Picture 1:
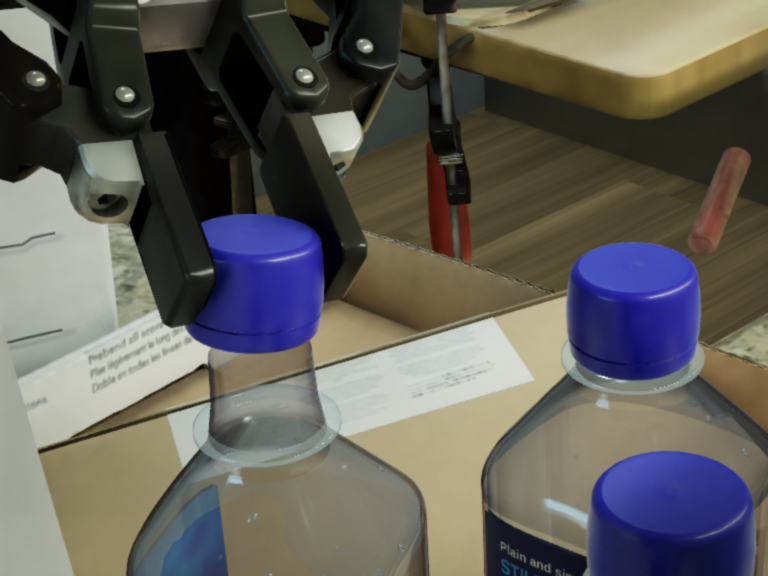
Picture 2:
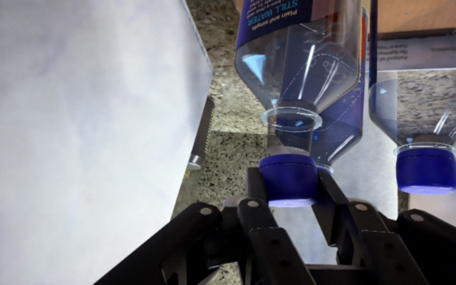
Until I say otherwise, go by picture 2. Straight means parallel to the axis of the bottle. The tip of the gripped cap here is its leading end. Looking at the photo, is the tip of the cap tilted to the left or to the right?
To the left.

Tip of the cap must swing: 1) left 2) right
2

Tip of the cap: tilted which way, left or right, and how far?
8° to the left

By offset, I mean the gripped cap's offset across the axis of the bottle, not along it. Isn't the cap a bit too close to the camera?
Yes
